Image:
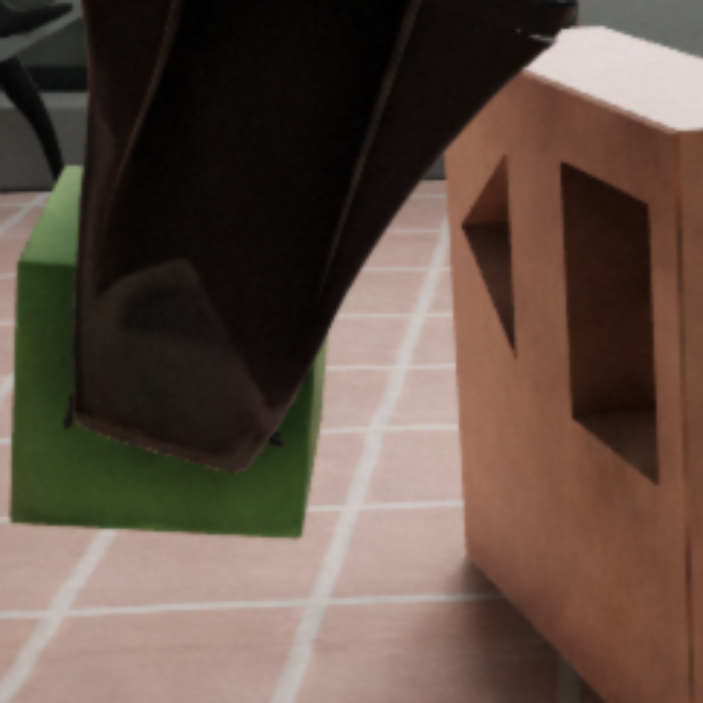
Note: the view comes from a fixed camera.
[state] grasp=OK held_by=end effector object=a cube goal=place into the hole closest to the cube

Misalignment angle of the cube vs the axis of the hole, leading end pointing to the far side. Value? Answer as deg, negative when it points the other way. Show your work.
If it were straight, the cube would be seen about 79° from end-on
It's seen about 92° from end-on
Its rear end leans 92 - 79 = 13° to the far side, so its leading end points to the near side
=> -13
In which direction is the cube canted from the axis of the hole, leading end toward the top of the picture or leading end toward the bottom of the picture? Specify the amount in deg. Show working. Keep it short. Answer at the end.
Leading end at [321, 359]
30 mm back along its center line: [74, 336]
If it were straight, that would be at [74, 386]
The difference has a component of 49.7 px toward the top of the picture
At about 8.16 px/mm, that's 49.7 / 8.16 = 6.1 mm
Its rear end leans asin(6.1 / 30) = 12° that way, so its leading end points toward the bottom of the picture
=> down, 12°
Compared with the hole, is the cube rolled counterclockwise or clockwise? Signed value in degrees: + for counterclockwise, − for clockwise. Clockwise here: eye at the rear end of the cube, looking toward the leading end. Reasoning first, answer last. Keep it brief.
Across its leading end, its midline runs from [312, 479] to [331, 233]
Matched to the hole, that would run from [310, 488] to [332, 227]
So it's rolled about 11° clockwise
=> -11
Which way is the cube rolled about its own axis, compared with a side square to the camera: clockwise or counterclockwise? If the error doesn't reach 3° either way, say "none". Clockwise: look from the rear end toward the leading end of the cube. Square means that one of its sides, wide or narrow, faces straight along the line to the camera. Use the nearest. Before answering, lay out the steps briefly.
Across its leading end, its midline runs from [312, 479] to [331, 233]
Square to the camera, that would run from [308, 493] to [333, 225]
So it's rolled about 24° clockwise
=> clockwise
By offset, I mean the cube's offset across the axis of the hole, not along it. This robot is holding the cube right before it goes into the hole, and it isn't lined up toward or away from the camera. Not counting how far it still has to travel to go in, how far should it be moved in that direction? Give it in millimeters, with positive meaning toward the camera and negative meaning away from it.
+8.0 mm
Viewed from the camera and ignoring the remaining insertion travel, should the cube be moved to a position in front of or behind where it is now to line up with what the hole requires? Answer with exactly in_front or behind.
in_front
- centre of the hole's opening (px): [607, 318]
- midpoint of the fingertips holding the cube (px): [166, 380]
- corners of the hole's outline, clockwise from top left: [560, 160], [650, 204], [659, 487], [570, 418]
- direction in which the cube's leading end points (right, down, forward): [0.98, 0.09, 0.20]
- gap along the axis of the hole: 35.6 mm
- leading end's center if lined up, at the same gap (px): [333, 347]
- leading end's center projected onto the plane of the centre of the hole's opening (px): [590, 330]
